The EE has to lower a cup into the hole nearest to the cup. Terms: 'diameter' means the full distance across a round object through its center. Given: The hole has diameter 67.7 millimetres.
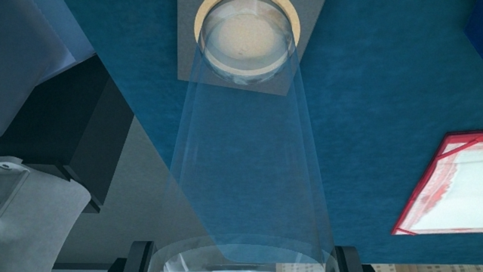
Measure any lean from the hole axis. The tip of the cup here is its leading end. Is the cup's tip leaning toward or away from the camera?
It's leaning away from the camera.
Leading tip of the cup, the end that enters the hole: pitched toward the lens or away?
Away
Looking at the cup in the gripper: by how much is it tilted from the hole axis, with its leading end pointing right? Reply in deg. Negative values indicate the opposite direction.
-1
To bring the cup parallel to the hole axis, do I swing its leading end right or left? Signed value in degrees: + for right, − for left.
1
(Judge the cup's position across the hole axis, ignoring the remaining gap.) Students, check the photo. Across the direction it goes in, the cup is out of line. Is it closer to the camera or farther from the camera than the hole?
Closer
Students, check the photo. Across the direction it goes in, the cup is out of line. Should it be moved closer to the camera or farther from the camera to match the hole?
Farther
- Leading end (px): (246, 39)
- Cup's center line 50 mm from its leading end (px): (245, 82)
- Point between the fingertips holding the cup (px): (243, 254)
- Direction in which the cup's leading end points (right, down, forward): [0.02, -0.74, 0.67]
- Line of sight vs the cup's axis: 30°
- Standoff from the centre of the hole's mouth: 9.8 mm
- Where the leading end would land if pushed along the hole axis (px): (246, 31)
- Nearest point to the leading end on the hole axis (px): (246, 43)
